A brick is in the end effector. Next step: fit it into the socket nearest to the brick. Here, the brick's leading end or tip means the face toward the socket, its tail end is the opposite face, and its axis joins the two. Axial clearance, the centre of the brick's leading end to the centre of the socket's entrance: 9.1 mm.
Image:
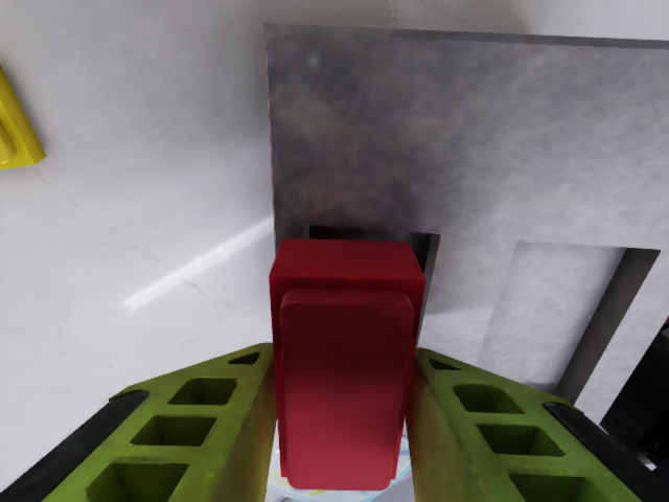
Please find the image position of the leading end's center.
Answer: [341, 341]
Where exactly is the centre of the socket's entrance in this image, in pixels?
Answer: [361, 327]
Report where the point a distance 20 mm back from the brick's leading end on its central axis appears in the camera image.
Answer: [342, 397]
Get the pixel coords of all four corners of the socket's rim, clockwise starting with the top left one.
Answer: [303, 224], [441, 234], [405, 405], [304, 395]
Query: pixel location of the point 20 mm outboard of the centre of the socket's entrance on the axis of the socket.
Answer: [360, 379]
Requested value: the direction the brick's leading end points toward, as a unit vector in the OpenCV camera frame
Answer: [0.00, -0.43, 0.90]
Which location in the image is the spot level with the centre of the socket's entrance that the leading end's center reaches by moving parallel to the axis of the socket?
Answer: [343, 320]
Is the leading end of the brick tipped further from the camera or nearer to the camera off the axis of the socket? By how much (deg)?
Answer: further, 4 deg
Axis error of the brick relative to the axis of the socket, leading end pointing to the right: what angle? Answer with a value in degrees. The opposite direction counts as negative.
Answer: -4
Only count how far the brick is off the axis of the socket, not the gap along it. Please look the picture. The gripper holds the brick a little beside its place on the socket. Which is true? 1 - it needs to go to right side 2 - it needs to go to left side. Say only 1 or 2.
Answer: 1
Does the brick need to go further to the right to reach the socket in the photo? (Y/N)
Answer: Y
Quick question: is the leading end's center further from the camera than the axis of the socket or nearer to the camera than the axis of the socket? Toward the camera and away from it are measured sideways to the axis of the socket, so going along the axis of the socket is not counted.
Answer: nearer
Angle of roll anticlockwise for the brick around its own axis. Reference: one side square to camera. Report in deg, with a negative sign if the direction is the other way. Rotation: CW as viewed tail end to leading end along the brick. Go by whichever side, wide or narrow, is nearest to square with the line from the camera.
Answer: -3
